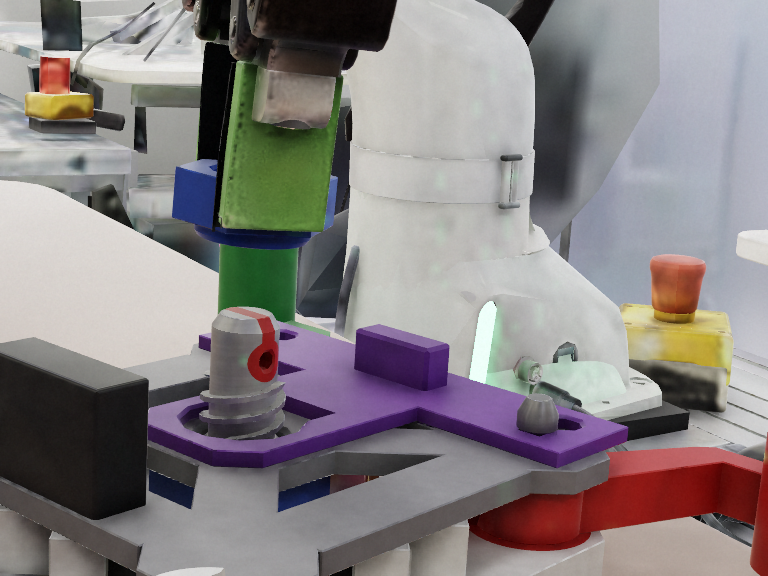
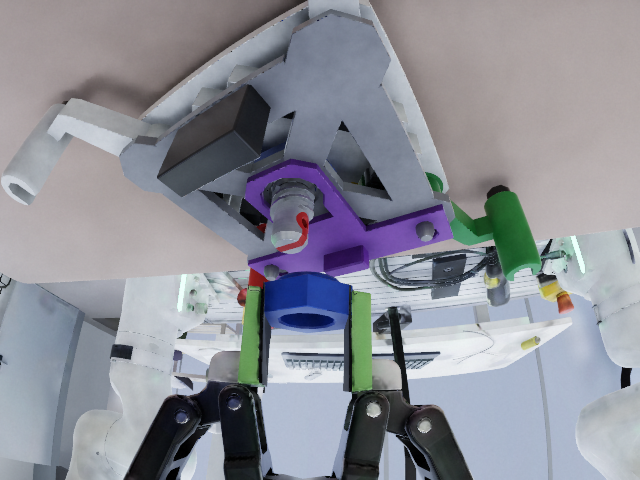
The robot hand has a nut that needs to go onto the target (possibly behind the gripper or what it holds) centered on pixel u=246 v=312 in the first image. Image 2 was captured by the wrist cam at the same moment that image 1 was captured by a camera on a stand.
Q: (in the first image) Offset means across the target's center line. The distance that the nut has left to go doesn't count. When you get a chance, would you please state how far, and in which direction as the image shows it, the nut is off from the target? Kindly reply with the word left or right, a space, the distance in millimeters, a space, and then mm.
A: right 0.7 mm
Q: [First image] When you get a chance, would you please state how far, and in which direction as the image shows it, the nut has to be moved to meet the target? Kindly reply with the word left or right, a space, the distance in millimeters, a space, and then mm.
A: left 0.7 mm
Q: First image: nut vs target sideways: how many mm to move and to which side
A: 0.7 mm, left
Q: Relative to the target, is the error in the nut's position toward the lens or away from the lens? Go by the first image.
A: Away from the lens
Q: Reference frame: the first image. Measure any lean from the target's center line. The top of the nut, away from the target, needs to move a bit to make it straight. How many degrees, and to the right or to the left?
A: 3° to the left
